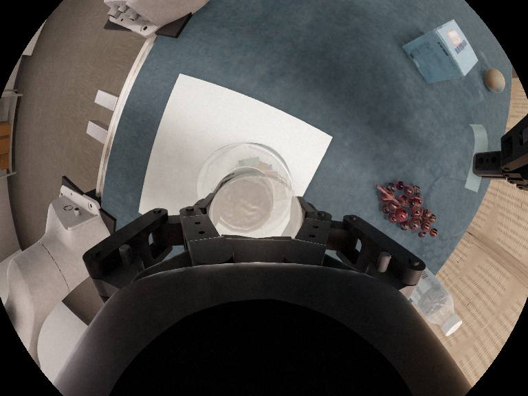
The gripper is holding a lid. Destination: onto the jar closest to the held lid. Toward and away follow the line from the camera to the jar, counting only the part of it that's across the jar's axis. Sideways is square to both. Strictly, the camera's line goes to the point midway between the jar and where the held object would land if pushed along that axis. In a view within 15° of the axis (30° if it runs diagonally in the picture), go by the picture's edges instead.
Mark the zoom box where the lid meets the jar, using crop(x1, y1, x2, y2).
crop(180, 100, 350, 270)
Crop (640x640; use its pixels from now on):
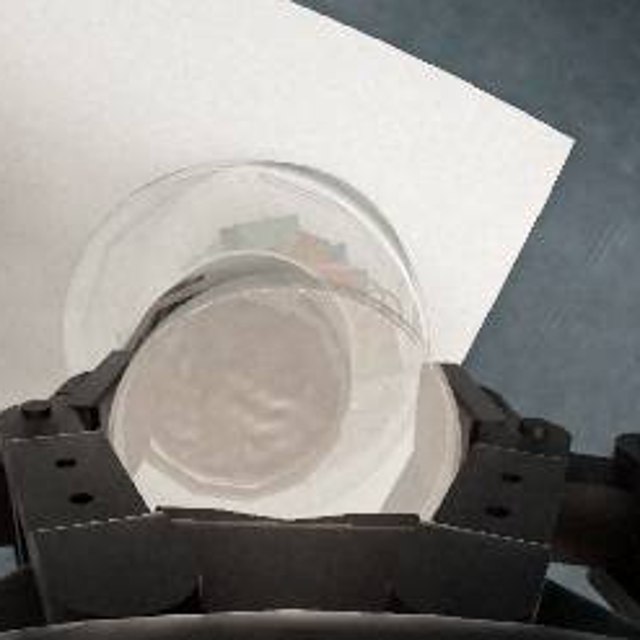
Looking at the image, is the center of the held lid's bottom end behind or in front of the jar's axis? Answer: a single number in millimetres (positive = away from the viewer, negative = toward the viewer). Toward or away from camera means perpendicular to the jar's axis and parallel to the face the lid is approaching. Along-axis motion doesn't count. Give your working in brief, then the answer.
Leading end at x=284, y=441, jar at x=228, y=397
Gap along the axis ≈ 33.6 mm
Pushed straight on, it lands at x=299, y=380
Its miss has a component of 40.7 px toward the viewer
Scale that way ≈ 4.31 px/mm
Offset = 40.7 / 4.31 = 9.4 mm
Answer: -9.4
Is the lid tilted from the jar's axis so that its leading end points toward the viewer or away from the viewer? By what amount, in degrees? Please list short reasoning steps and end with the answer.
Leading end at x=284, y=441
10 mm back along its center line: x=284, y=465
If it were straight, that would be at x=278, y=465
The difference has a component of 2.3 px toward the viewer
At about 5.63 px/mm, that's 2.3 / 5.63 = 0.4 mm
Its tail end leans asin(0.4 / 10) = 2° that way, so its leading end points away from the viewer
Answer: 2° away
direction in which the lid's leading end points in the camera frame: [-0.04, -0.29, 0.96]
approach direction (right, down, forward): [0.05, -0.30, 0.95]
